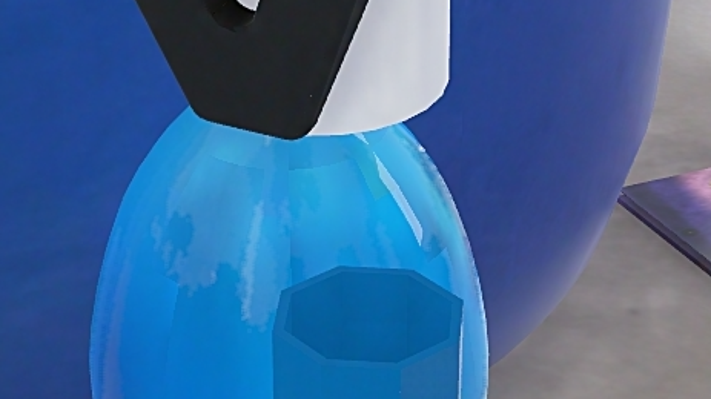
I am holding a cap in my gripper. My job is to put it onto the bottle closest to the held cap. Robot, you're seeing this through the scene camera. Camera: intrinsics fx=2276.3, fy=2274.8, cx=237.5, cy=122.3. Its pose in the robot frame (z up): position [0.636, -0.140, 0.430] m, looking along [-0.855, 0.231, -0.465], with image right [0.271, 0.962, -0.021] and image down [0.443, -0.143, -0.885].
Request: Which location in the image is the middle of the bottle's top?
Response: (368, 315)

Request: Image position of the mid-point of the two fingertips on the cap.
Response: (314, 72)

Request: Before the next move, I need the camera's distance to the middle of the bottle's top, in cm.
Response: 29.2 cm

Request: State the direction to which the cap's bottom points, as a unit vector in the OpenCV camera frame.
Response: [0.03, 0.88, 0.47]

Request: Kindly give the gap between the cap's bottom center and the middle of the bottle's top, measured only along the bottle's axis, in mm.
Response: 34 mm

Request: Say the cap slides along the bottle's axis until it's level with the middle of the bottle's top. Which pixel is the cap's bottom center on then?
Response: (322, 313)

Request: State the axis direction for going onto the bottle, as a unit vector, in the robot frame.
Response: [0.00, 0.00, -1.00]

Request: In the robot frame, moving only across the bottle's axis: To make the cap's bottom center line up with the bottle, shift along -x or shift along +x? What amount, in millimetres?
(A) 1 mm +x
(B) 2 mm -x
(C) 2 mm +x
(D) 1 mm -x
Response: C

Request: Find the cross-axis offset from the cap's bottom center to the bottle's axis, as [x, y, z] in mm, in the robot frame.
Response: [2.3, 5.5, 0.0]

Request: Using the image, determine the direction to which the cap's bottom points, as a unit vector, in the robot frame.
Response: [-0.01, 0.01, -1.00]

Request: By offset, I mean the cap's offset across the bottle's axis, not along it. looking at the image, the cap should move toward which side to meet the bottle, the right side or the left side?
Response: the right side

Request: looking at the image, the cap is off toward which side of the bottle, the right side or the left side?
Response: the left side

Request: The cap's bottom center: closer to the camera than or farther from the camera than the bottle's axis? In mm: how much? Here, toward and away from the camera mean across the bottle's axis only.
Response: Farther, 1 mm

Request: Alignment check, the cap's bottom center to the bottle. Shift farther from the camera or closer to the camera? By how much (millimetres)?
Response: Closer, 1 mm

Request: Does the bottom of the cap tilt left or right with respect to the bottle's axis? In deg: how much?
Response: Right, 1°

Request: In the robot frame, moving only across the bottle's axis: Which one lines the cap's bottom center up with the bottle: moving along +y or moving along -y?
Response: +y
